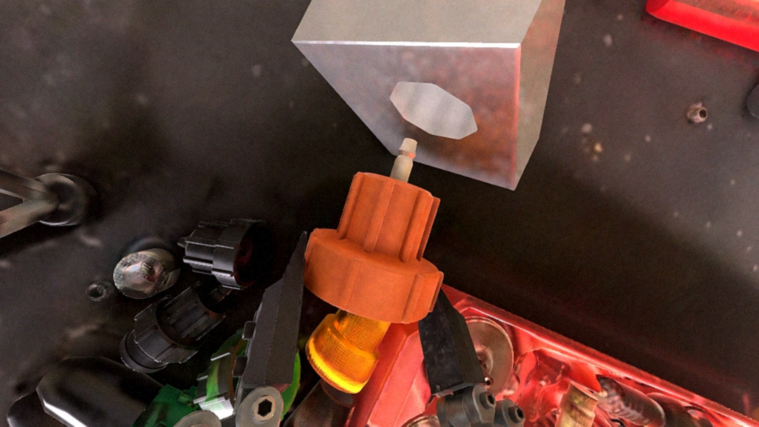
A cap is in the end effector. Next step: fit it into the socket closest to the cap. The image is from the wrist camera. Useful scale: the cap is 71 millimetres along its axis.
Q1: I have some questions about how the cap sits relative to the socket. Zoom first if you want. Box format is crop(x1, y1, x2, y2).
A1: crop(250, 30, 580, 360)
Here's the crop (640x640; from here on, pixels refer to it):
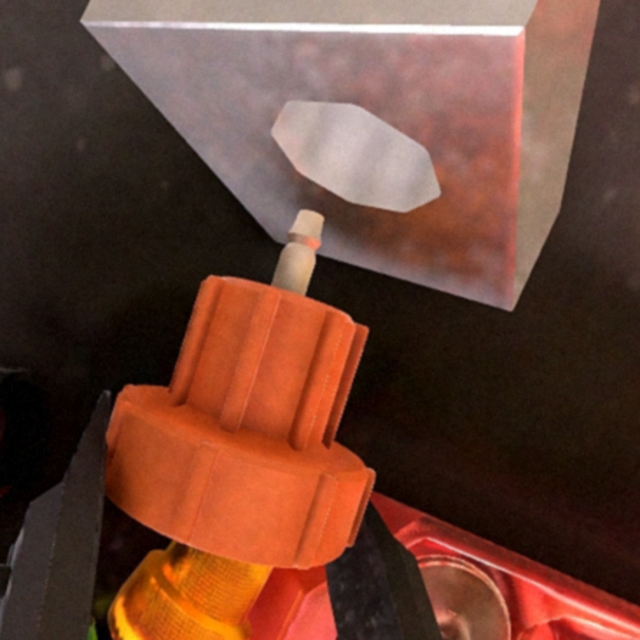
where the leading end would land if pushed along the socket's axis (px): (340, 156)
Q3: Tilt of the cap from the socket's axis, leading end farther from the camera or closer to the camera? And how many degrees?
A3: closer, 4°
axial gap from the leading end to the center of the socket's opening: 15 mm
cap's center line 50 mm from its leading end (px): (248, 416)
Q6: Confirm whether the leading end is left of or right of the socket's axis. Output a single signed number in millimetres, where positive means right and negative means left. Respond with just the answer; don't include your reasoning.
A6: -3
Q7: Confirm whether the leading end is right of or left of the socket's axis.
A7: left
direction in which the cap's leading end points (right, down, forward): [0.30, -0.95, -0.03]
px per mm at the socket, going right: 4.2
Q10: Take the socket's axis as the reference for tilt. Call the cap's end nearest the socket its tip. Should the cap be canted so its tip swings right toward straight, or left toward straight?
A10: Right
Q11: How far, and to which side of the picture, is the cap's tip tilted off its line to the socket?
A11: 8° to the left
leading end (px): (311, 214)
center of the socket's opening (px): (352, 162)
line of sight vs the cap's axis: 75°
